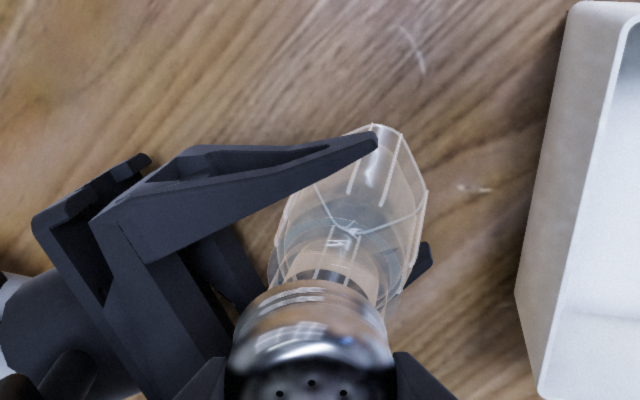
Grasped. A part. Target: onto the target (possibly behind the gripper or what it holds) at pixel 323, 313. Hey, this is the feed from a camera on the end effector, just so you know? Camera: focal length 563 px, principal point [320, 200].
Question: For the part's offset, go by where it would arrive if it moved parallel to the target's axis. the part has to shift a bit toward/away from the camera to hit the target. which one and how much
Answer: away, 3.9 mm
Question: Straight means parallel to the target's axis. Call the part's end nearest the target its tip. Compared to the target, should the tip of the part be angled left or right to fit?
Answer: Right.
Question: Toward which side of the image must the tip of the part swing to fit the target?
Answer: Right
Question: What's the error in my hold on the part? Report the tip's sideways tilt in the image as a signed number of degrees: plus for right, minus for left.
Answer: -12°
